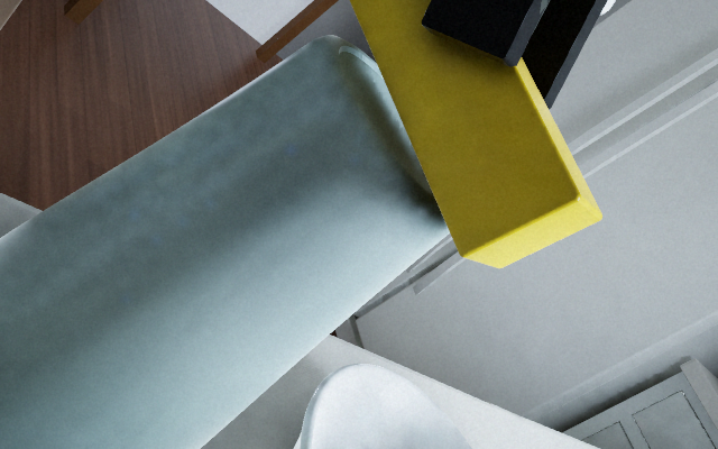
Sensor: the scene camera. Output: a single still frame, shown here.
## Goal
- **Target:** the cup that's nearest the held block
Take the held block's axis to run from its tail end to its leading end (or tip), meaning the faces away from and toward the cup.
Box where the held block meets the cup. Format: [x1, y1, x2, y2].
[280, 0, 650, 370]
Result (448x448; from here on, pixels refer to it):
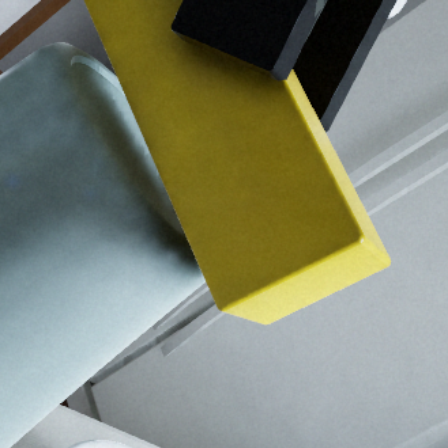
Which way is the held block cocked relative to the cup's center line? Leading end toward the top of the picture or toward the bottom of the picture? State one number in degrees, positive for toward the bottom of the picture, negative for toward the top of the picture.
-5.8
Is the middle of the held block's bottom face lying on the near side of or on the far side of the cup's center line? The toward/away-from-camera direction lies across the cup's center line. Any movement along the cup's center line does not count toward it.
near side
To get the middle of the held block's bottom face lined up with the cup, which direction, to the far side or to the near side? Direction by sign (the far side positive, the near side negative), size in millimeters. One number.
7.0
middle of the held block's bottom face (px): [160, 133]
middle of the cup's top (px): [142, 152]
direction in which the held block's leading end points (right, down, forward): [-0.82, 0.45, 0.36]
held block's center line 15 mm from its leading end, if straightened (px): [222, 86]
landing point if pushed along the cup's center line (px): [132, 153]
